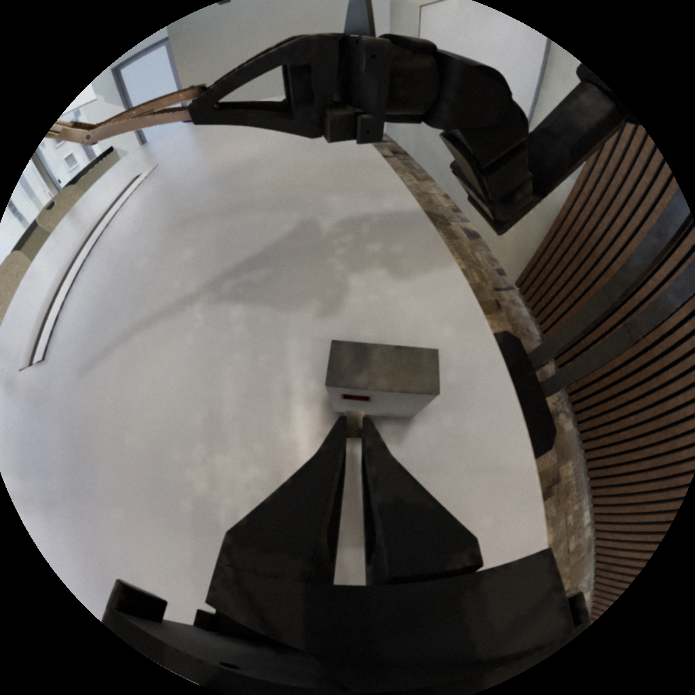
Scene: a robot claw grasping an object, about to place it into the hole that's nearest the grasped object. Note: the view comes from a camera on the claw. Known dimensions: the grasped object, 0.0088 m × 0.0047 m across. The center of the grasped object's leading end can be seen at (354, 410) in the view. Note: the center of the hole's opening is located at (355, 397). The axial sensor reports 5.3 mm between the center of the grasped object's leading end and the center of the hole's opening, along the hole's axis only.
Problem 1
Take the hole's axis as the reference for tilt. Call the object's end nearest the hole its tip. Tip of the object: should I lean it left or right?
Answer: Right.
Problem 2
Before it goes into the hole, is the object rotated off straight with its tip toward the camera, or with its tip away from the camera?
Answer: It's rotated with its tip toward the camera.
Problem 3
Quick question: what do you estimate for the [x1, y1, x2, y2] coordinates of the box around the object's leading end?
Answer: [344, 409, 364, 410]
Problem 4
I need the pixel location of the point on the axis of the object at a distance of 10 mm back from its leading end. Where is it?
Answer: (354, 431)
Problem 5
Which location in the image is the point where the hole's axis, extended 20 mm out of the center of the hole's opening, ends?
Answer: (351, 441)
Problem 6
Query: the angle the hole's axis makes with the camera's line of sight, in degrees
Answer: 75
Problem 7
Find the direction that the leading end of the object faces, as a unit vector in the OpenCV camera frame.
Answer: [0.02, -0.98, 0.18]
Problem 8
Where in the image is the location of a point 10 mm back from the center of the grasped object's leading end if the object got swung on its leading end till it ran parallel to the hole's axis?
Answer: (352, 431)
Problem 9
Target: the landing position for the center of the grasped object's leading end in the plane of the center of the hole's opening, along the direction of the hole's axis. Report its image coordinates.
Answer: (355, 399)
